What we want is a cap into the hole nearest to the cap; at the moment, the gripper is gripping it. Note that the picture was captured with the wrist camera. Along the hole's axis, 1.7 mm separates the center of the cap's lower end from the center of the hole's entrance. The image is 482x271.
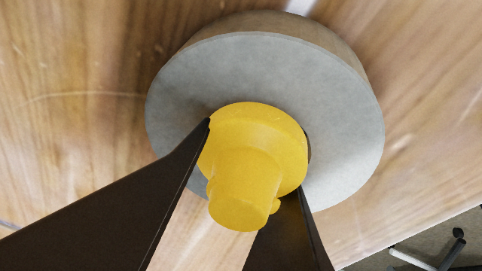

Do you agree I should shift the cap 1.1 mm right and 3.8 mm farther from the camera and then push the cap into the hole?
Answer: Yes. It's already straight, so go ahead.
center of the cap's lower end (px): [253, 146]
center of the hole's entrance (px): [255, 151]
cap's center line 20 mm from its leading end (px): [243, 187]
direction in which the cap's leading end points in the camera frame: [0.19, -0.63, 0.75]
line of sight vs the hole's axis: 44 degrees
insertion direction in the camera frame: [0.18, -0.63, 0.75]
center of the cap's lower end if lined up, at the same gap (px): [254, 154]
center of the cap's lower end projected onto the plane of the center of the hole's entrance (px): [253, 143]
